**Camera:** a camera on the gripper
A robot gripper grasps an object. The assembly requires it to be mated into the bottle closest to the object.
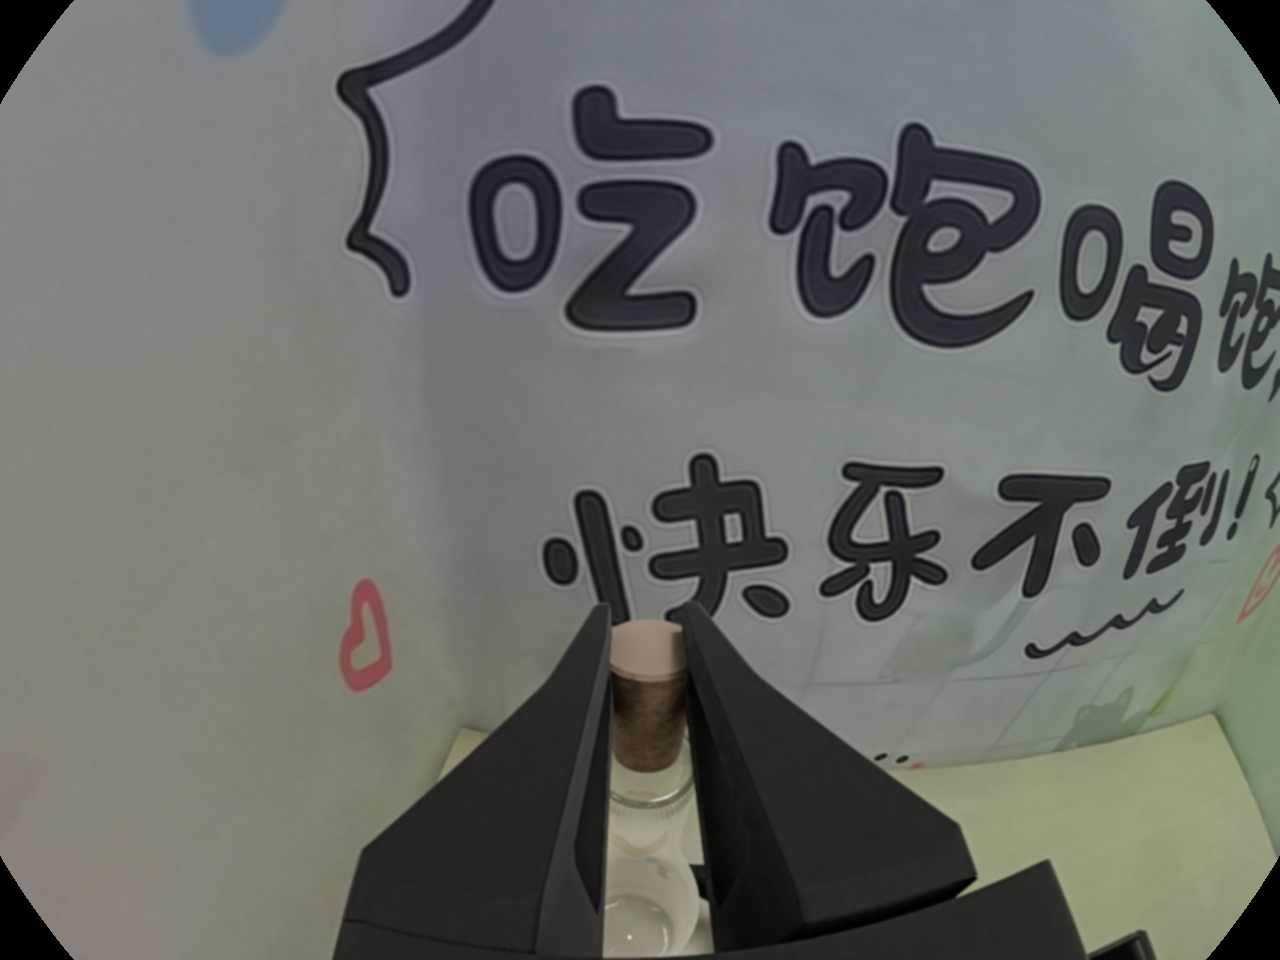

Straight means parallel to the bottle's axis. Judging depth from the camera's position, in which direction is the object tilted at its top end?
Away from the camera's position
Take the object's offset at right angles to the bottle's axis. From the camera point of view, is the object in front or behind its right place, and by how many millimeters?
Behind, 0.9 mm
